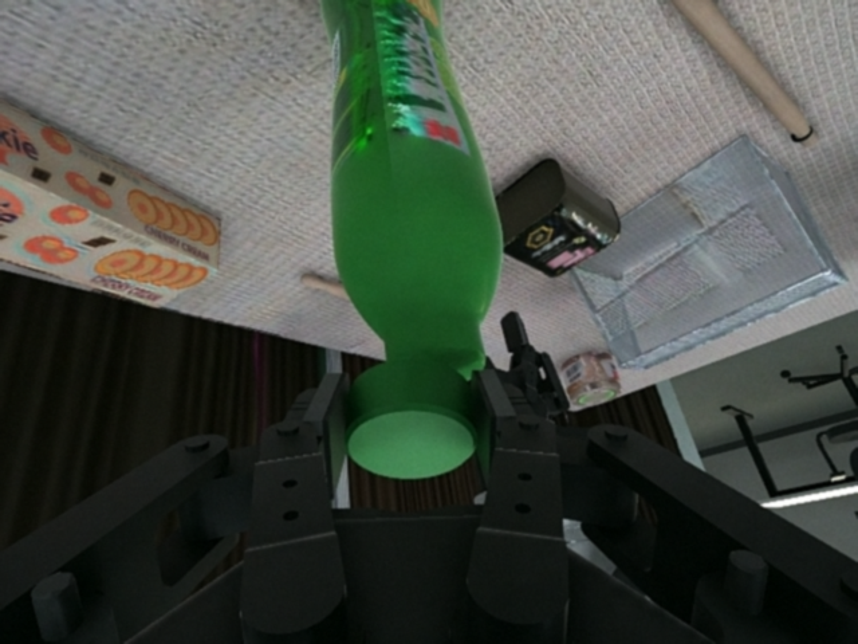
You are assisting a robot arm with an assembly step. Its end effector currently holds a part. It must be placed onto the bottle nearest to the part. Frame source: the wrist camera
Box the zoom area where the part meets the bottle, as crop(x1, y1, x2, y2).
crop(260, 260, 550, 550)
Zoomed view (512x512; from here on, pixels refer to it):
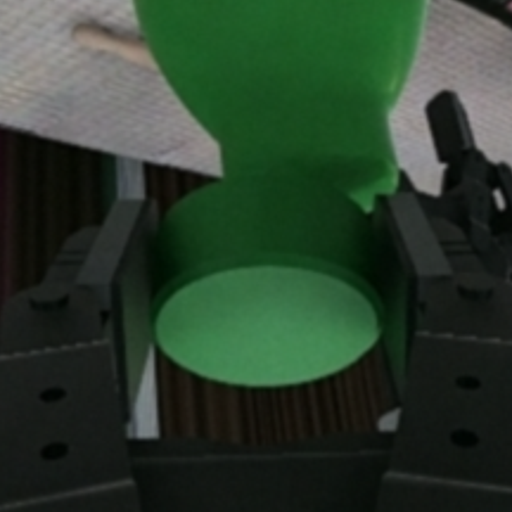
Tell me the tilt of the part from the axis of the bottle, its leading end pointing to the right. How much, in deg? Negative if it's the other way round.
5
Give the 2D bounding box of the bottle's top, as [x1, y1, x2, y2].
[228, 159, 398, 229]
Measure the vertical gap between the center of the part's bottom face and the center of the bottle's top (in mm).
10 mm
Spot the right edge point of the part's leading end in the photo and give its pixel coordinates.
(375, 238)
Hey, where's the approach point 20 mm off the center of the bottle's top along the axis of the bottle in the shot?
(329, 298)
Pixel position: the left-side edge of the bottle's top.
(227, 209)
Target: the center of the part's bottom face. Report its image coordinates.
(266, 246)
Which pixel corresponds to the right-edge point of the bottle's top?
(399, 185)
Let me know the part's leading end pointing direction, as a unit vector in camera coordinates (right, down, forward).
[-0.03, -0.70, 0.72]
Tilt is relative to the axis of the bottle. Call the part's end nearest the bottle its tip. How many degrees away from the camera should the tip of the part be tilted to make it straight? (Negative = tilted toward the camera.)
-17°
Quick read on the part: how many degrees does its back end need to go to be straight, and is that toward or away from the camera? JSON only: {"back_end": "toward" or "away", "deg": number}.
{"back_end": "away", "deg": 17}
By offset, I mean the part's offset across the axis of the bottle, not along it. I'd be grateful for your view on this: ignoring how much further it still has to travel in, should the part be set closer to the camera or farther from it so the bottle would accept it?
farther
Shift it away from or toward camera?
Away
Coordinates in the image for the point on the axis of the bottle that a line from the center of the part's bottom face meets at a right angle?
(321, 246)
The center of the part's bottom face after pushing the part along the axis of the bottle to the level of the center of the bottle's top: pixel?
(260, 196)
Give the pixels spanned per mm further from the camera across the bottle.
2.0
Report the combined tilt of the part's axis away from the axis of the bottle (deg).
18°
